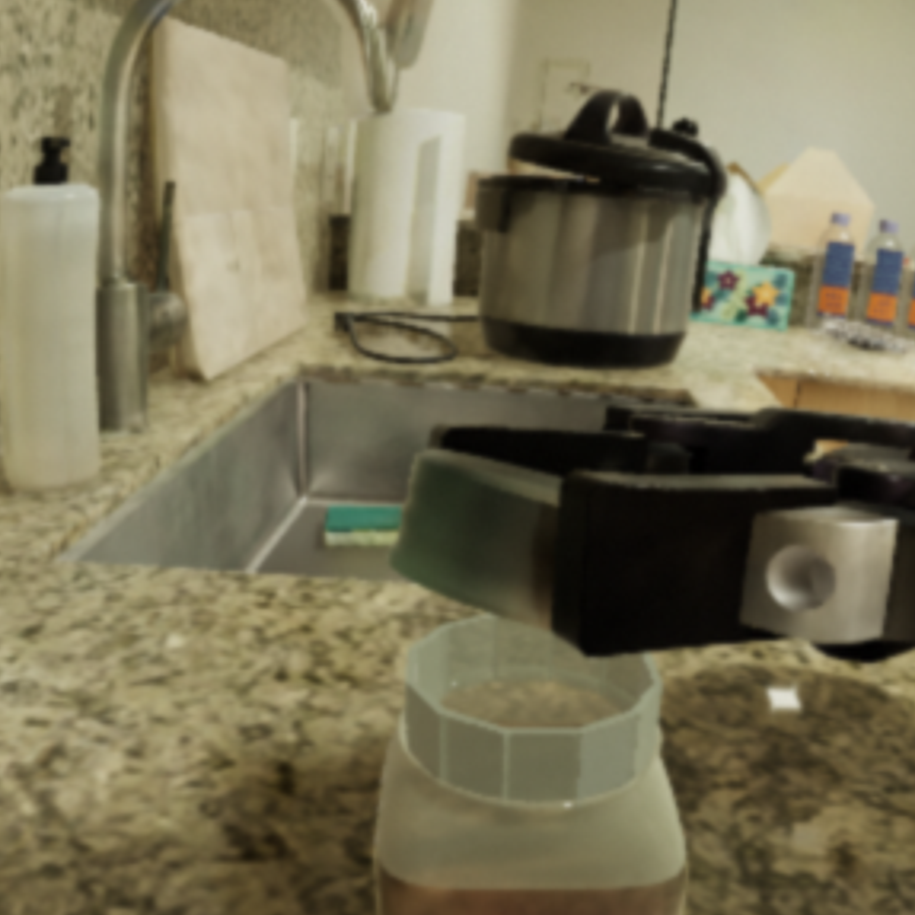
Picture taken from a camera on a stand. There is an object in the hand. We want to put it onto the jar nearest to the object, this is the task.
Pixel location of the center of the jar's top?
(532, 666)
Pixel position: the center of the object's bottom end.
(537, 596)
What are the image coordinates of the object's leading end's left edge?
(388, 556)
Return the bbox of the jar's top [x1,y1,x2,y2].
[405, 612, 660, 734]
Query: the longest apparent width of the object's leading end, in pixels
310 px
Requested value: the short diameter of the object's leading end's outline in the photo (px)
54 px
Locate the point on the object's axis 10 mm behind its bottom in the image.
(555, 529)
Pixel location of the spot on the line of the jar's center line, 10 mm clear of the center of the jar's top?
(536, 606)
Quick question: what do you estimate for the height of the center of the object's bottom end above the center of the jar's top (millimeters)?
11.7 mm
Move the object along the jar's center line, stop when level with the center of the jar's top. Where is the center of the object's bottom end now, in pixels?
(533, 667)
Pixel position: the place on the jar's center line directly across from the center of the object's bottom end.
(536, 595)
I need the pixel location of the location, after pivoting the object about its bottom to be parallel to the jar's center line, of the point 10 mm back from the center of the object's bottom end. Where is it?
(541, 531)
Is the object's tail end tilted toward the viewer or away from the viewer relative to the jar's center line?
away
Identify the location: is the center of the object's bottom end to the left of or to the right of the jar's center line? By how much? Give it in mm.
right, 0.1 mm
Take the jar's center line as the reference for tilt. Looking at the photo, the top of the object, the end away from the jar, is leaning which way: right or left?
right
